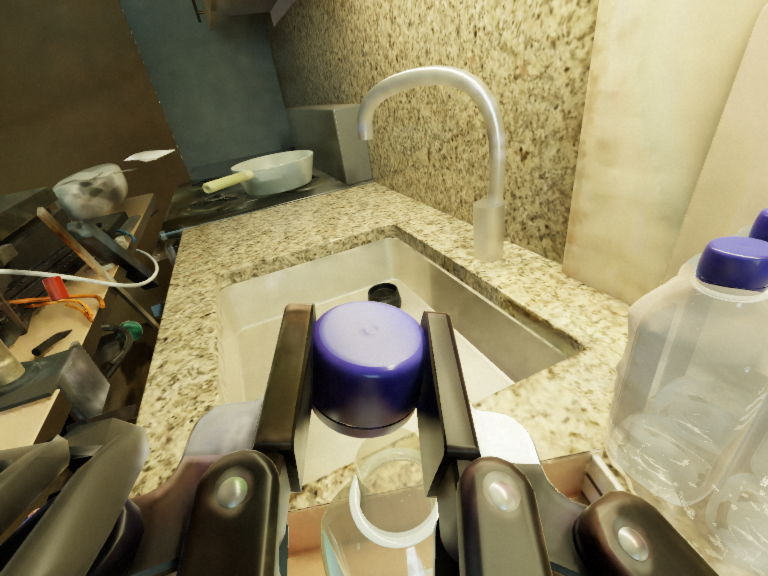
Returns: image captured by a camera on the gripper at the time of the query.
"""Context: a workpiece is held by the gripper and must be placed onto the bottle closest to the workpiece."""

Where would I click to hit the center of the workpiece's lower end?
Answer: (363, 392)

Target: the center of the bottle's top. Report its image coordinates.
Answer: (390, 457)

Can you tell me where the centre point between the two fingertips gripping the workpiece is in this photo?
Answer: (368, 329)

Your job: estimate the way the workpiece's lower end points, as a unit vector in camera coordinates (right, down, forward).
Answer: [-0.11, 0.84, 0.53]

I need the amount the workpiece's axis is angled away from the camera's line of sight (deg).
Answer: 42 degrees

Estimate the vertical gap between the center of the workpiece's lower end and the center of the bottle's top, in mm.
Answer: 29 mm

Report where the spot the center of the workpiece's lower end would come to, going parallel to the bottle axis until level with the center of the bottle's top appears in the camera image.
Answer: (379, 459)

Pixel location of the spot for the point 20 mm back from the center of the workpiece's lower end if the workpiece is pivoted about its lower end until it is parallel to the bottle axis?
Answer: (349, 334)

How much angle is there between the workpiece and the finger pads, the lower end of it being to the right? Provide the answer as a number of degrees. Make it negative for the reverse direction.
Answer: -1

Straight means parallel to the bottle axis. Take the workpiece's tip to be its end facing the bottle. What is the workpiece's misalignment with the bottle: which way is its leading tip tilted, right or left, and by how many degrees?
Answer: Left, 14 degrees

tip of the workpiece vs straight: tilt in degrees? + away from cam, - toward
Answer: +5°
